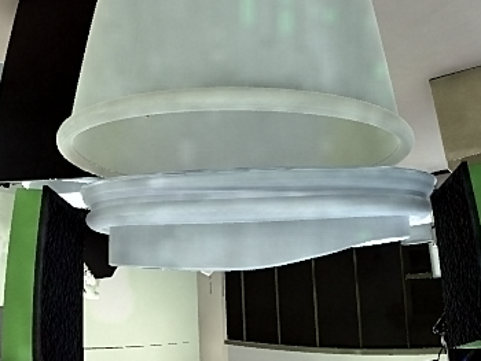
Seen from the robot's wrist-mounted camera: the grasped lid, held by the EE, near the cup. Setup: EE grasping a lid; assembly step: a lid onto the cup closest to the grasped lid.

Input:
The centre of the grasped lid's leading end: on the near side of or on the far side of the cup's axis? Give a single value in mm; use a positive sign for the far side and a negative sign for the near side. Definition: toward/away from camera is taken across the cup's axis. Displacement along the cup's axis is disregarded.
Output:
8
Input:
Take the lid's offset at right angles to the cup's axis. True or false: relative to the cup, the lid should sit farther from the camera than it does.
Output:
False
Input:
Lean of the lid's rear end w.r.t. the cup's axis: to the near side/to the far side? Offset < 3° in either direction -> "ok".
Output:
ok
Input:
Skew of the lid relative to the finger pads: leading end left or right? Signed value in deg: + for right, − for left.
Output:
0
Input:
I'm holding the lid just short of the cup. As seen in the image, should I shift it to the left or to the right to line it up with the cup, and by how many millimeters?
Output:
To the left, 5 mm
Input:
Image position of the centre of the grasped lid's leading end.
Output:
[258, 200]
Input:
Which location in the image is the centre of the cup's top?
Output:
[236, 166]
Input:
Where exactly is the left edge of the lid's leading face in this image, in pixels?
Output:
[88, 200]
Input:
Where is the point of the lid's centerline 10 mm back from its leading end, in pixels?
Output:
[260, 237]
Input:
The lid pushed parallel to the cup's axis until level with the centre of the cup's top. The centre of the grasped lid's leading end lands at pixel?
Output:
[257, 172]
